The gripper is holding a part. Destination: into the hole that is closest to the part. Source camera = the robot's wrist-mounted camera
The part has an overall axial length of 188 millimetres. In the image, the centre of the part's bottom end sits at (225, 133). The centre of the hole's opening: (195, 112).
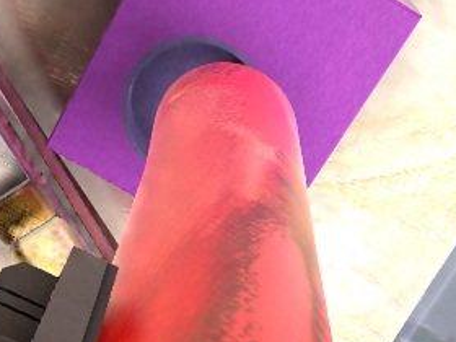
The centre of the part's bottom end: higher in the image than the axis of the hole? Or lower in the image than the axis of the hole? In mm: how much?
1 mm higher

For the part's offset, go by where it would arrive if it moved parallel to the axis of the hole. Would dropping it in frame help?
Yes

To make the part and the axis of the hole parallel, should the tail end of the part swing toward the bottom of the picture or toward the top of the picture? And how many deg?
1.2° down

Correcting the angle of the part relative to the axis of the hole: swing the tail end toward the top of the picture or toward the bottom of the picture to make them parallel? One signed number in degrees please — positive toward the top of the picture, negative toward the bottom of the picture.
-1.2
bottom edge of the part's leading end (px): (223, 203)
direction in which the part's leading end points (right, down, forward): [0.09, -0.46, 0.88]
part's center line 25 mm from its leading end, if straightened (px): (222, 162)
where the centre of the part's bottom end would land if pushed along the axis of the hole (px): (227, 109)
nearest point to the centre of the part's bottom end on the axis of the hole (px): (190, 136)
